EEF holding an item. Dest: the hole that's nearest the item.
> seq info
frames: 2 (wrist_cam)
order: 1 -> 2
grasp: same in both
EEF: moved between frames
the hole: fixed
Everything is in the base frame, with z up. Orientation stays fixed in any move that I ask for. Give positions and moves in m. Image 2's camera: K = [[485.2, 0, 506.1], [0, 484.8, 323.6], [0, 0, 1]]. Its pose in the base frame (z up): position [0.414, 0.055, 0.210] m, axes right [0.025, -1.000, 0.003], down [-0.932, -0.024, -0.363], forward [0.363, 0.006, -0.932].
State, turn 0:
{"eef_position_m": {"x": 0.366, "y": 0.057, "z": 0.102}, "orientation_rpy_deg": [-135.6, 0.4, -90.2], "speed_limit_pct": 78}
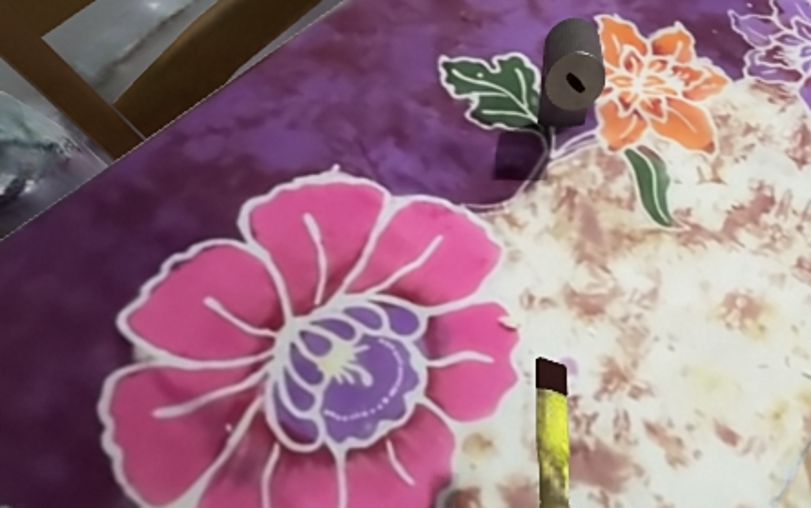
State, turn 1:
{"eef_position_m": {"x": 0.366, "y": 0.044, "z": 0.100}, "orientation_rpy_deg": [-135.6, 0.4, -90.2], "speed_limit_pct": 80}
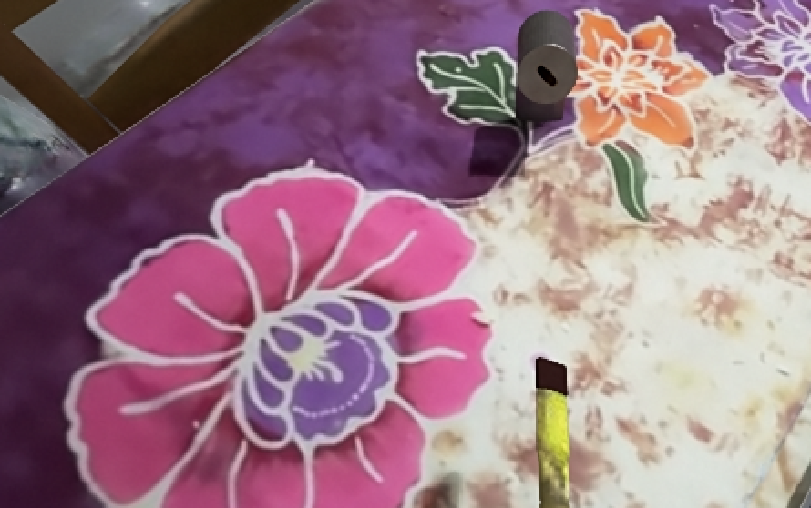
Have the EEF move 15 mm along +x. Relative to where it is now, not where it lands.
{"x": 0.015, "y": 0.000, "z": 0.000}
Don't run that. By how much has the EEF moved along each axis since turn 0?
{"x": 0.000, "y": -0.013, "z": -0.002}
